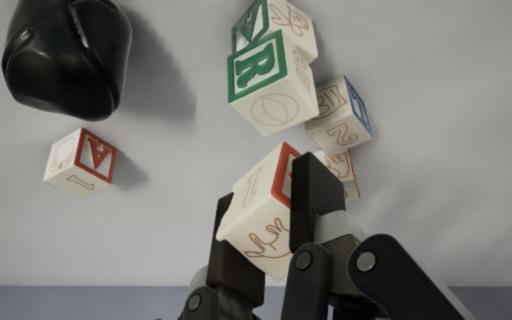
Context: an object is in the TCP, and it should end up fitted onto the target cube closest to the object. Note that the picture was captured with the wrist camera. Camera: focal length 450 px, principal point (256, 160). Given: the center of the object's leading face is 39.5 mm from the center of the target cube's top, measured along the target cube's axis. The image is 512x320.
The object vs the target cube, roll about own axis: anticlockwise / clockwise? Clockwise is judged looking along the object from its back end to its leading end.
Anticlockwise

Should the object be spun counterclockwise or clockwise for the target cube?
Clockwise

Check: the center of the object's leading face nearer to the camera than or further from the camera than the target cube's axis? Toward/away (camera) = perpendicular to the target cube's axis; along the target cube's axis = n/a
Nearer

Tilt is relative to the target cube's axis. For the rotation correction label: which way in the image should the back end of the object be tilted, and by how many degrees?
Right, 11°

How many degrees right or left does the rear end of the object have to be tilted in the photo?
11° right.

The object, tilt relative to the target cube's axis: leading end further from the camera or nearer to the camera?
Further

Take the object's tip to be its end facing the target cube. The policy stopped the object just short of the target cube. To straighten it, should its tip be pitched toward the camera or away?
Its tip should be pitched toward the camera.

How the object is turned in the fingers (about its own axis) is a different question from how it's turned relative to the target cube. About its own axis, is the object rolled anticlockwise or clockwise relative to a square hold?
Anticlockwise

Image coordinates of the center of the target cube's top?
(274, 110)

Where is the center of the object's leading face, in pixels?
(286, 184)

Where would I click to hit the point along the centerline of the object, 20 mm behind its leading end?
(279, 221)

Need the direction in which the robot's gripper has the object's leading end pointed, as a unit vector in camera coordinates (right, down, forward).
[0.18, -0.60, 0.78]

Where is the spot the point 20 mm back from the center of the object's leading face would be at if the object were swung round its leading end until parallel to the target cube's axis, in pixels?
(291, 232)

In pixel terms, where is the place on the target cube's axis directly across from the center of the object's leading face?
(282, 186)

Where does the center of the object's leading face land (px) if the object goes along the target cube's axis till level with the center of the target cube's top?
(278, 108)
